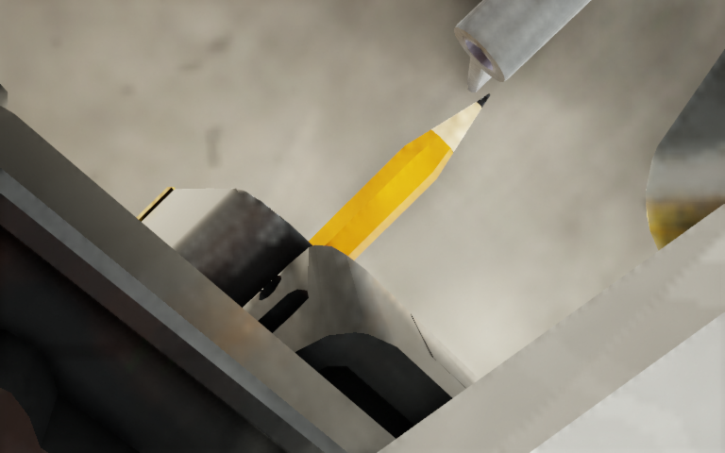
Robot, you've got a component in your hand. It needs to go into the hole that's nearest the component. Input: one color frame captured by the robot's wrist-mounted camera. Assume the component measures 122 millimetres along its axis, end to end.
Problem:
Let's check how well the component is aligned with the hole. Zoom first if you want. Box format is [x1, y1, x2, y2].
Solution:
[340, 0, 610, 270]
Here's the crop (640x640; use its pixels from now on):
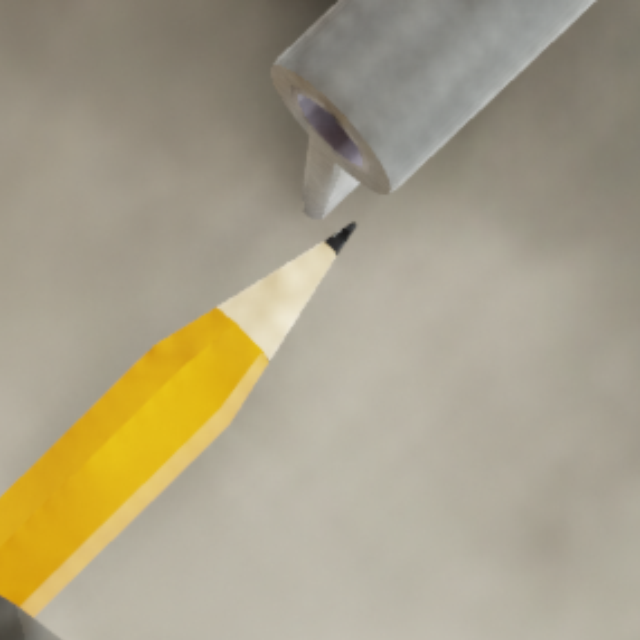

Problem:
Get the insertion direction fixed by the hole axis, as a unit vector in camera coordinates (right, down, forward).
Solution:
[0.73, -0.69, -0.02]

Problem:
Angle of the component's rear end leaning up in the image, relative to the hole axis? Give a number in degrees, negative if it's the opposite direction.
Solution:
-1

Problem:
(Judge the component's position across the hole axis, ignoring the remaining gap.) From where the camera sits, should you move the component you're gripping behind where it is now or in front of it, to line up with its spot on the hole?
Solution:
Behind

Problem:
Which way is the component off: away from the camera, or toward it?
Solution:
toward

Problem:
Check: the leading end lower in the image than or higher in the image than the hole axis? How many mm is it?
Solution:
lower, 6.1 mm

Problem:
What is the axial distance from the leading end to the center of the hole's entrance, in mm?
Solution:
4.8 mm

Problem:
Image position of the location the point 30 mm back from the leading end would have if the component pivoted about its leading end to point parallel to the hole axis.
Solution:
(43, 518)

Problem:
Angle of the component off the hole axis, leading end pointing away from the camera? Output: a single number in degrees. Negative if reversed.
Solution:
-1

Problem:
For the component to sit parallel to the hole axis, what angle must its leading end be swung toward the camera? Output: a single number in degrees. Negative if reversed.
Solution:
-1

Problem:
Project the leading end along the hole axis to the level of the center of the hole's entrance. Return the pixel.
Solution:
(405, 176)

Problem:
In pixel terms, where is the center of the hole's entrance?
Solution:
(330, 130)

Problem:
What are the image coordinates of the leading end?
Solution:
(355, 223)
